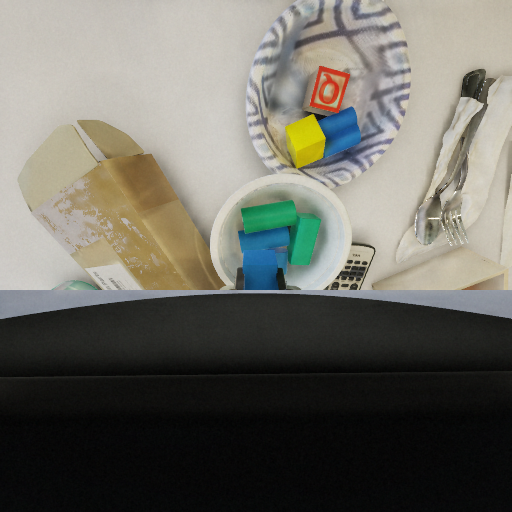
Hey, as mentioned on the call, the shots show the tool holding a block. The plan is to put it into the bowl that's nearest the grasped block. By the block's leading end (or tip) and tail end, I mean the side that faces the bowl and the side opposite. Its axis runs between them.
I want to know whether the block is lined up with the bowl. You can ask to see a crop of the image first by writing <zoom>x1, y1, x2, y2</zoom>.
<zoom>100, 60, 390, 350</zoom>
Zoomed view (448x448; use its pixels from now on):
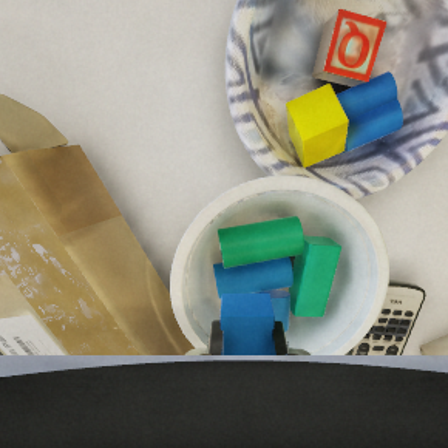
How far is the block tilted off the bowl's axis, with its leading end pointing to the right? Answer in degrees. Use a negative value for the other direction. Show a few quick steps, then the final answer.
Leading end at (245, 333)
20 mm back along its center line: (246, 351)
If it were straight, that would be at (246, 351)
The difference has a component of 0.7 px to the left
At about 1.63 px/mm, that's 0.7 / 1.63 = 0.4 mm
Its tail end leans asin(0.4 / 20) = 1° that way, so its leading end points to the right
Answer: +1
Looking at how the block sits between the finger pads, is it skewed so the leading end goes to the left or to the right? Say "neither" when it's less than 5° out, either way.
neither
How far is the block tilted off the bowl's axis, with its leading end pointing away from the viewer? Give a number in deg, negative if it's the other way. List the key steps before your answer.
Leading end at (245, 333)
20 mm back along its center line: (246, 351)
If it were straight, that would be at (246, 351)
The difference has a component of 0.1 px away from the viewer
At about 1.35 px/mm, that's 0.1 / 1.35 = 0.1 mm
Its tail end leans asin(0.1 / 20) = 0° that way
Answer: 0
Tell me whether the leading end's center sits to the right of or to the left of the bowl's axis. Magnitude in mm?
28.5 mm left
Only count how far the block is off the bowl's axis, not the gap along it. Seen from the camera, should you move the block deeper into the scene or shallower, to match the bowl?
Shallower
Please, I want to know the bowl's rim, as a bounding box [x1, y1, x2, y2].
[183, 190, 376, 369]
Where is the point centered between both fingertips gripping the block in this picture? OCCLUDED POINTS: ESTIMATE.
(246, 333)
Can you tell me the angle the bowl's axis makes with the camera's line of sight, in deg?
27
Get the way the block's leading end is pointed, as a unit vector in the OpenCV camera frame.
[-0.02, -0.46, 0.89]
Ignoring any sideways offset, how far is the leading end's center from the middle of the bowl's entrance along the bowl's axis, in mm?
26.2 mm
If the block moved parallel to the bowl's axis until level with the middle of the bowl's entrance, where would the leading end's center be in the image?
(243, 314)
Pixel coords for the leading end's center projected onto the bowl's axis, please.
(284, 309)
